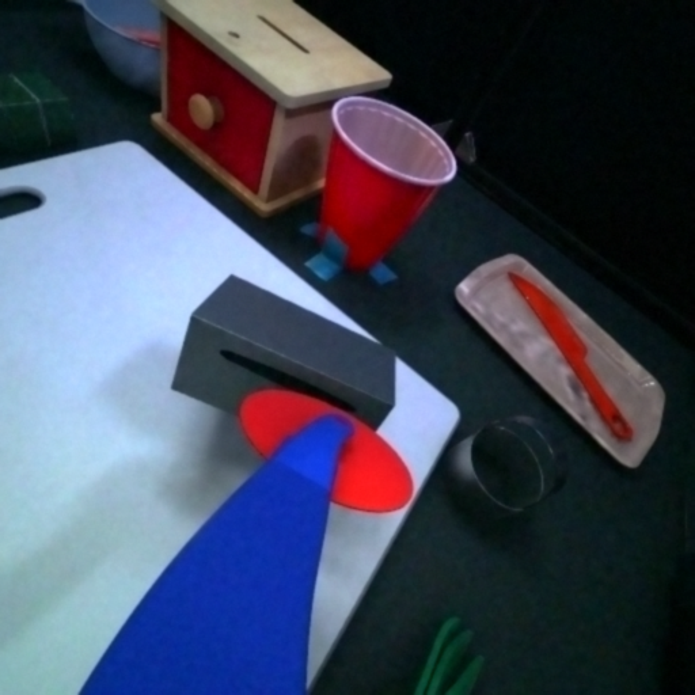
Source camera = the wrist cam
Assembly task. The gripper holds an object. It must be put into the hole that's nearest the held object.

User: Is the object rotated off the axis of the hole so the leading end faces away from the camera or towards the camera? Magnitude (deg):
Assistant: away, 19°
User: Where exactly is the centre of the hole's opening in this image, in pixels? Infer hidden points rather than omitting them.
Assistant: (289,382)
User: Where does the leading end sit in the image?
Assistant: (336,408)
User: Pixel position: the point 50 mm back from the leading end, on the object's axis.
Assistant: (322,473)
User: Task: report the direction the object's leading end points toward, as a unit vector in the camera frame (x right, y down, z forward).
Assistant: [0.05, -0.21, 0.98]
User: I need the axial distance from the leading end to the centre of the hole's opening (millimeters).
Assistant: 10.8 mm
